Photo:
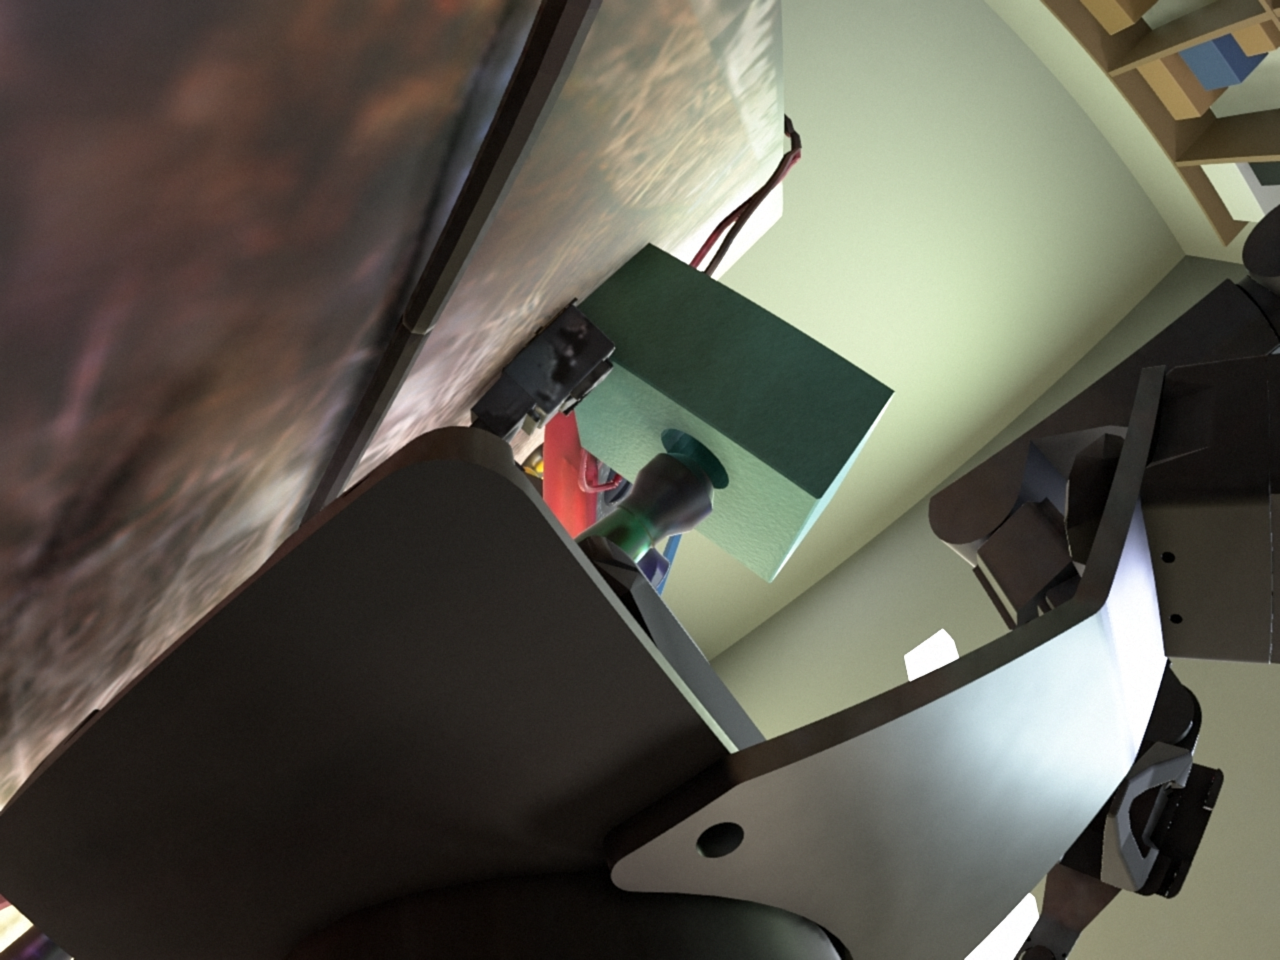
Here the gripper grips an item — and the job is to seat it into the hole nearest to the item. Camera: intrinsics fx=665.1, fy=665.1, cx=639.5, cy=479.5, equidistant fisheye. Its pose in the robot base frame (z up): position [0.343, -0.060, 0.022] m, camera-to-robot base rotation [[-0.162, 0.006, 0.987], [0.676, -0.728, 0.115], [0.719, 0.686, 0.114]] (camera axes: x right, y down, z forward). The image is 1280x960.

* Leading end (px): x=694, y=475
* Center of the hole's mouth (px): x=694, y=459
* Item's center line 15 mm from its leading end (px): x=649, y=514
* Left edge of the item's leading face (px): x=672, y=451
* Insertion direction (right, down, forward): [0.63, -0.71, 0.32]
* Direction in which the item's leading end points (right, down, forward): [0.73, -0.61, 0.31]
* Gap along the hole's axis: 3 mm
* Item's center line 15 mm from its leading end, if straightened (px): x=655, y=520
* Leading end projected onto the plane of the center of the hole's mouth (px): x=702, y=466

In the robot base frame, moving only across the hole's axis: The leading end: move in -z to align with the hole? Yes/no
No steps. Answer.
Yes

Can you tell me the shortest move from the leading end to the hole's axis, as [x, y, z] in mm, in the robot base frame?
[0.4, -0.1, -2.4]

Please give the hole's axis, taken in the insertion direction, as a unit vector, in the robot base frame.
[0.21, 0.98, 0.00]

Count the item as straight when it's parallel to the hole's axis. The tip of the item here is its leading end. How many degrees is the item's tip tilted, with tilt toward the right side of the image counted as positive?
8°

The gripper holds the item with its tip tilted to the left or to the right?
The tip is tilted to the right.

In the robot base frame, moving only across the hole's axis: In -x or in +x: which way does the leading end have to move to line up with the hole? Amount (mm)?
0 mm

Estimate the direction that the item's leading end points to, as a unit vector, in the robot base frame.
[0.19, 0.97, 0.14]
